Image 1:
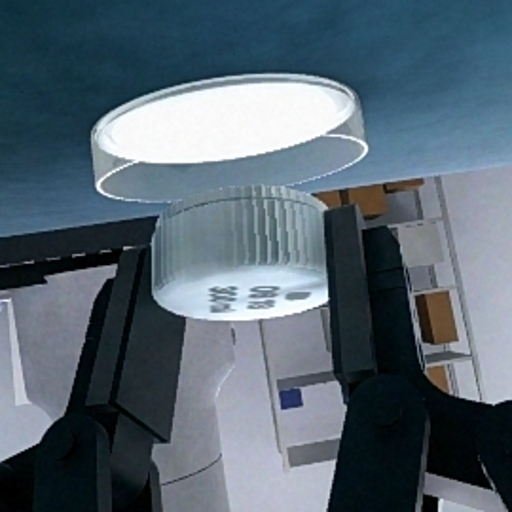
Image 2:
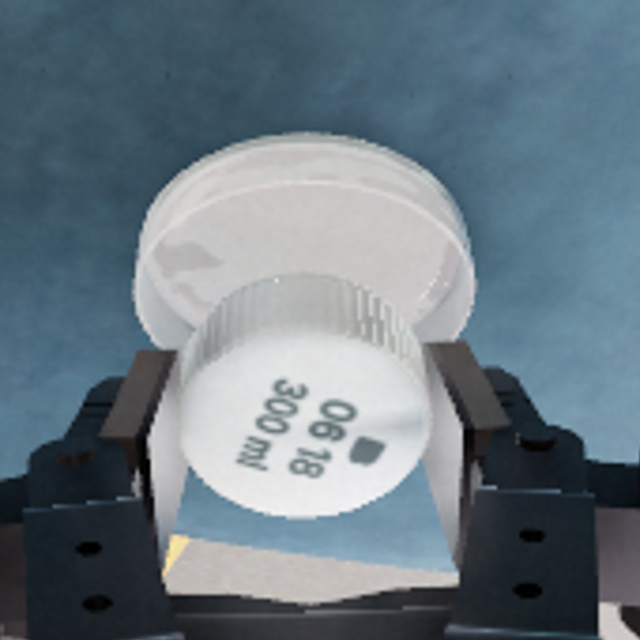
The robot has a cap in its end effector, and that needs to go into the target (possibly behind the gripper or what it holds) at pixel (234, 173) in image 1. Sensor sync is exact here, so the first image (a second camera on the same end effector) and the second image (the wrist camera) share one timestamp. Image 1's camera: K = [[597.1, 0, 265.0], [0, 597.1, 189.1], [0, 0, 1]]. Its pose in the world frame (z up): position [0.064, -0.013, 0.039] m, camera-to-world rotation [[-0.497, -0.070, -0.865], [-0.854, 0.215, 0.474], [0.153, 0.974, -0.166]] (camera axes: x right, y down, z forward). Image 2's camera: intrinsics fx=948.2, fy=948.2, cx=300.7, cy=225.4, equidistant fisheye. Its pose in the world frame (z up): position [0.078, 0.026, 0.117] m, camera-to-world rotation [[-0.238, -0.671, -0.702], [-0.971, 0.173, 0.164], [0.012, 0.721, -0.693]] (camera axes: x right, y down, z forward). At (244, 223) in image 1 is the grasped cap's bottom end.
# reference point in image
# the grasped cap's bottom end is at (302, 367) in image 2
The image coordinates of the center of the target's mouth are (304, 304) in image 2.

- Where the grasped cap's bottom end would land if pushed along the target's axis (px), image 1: (237, 176)
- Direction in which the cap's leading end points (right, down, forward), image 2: [-0.02, -0.49, 0.87]
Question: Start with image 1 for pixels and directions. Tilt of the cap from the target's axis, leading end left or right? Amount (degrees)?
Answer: Right, 4°
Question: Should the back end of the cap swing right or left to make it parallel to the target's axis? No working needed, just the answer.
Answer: Right
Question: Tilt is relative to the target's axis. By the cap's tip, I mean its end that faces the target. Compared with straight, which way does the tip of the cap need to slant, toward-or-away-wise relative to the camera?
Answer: Toward the camera
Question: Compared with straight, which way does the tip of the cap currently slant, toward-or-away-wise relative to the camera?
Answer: Away from the camera
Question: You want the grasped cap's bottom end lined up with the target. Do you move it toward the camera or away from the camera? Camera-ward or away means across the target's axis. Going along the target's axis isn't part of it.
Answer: Toward
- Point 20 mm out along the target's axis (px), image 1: (247, 262)
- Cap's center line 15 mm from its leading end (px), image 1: (248, 287)
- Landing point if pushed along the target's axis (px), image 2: (301, 316)
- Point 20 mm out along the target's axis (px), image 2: (306, 400)
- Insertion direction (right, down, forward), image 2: [-0.01, -0.72, 0.69]
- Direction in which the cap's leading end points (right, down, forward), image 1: [-0.07, -0.90, 0.44]
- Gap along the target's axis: 11.0 mm
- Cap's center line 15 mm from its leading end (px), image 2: (304, 424)
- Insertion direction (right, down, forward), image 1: [-0.15, -0.97, 0.17]
